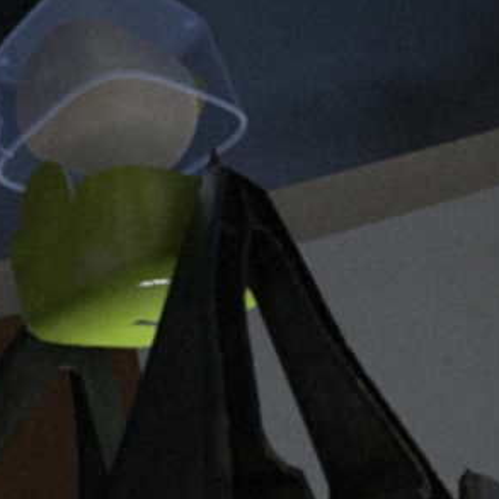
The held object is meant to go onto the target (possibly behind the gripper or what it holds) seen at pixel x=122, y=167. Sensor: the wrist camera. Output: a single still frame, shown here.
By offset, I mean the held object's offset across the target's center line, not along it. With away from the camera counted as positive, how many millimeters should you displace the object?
-4 mm

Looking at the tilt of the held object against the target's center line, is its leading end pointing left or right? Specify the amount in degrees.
Right, 2 degrees

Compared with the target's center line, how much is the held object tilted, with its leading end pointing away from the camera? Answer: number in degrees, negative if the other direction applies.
+2

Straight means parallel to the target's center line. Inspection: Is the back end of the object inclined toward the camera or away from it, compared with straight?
The back end is inclined 2° toward the camera.
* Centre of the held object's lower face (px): (126, 186)
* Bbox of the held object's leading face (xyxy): [26, 153, 211, 212]
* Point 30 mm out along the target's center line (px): (153, 302)
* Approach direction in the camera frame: [-0.19, -0.89, 0.42]
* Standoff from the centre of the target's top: 3 mm
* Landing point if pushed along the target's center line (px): (124, 175)
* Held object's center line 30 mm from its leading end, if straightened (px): (157, 320)
